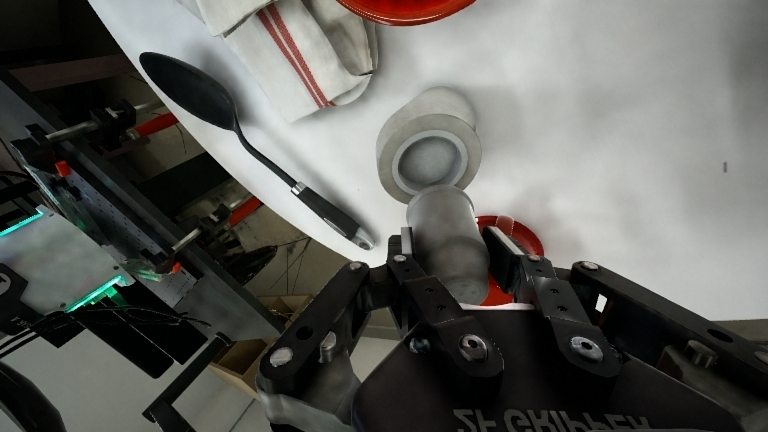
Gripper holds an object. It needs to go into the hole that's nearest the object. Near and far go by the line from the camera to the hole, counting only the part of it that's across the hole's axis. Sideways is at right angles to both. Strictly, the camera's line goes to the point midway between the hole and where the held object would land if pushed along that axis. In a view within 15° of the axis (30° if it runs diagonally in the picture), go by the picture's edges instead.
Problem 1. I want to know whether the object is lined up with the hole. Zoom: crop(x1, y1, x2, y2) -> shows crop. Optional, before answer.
crop(320, 50, 580, 310)
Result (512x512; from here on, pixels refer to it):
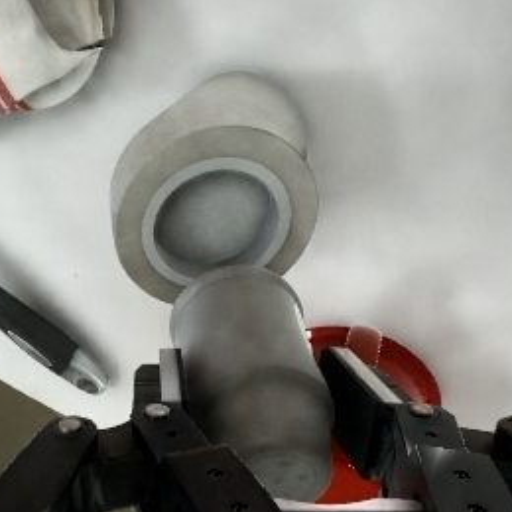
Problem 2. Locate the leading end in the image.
(234, 321)
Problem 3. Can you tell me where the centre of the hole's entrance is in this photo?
(216, 228)
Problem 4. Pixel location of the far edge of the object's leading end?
(253, 369)
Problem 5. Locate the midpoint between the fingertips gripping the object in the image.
(247, 375)
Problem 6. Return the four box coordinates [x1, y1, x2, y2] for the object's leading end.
[169, 263, 301, 372]
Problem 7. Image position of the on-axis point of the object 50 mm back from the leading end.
(259, 421)
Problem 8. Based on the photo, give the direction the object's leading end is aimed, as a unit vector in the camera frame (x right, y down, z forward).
[0.04, -0.55, 0.83]
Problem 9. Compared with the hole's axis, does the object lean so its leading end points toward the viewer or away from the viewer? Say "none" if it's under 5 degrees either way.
Away
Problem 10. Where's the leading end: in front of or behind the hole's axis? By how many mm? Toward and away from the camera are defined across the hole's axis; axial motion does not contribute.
Behind, 18.9 mm
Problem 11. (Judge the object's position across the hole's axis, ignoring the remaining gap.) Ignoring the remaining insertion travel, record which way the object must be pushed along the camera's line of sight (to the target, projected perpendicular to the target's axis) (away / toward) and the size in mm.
Toward, 18.9 mm
